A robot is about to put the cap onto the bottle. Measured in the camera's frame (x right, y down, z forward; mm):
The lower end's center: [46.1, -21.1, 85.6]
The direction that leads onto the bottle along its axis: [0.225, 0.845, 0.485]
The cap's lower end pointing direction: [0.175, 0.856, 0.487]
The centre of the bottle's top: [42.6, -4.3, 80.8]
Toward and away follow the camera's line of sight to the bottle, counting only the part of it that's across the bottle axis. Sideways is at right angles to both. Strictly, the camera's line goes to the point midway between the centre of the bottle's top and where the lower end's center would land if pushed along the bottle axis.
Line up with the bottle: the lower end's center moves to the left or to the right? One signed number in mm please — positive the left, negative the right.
0.3
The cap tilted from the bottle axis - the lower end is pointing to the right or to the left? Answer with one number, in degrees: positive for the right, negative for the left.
-3
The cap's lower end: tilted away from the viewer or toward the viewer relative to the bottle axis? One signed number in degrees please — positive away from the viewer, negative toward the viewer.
-1
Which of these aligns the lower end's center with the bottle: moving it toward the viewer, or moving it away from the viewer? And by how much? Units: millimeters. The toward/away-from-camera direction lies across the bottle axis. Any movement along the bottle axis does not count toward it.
Toward, 14.0 mm
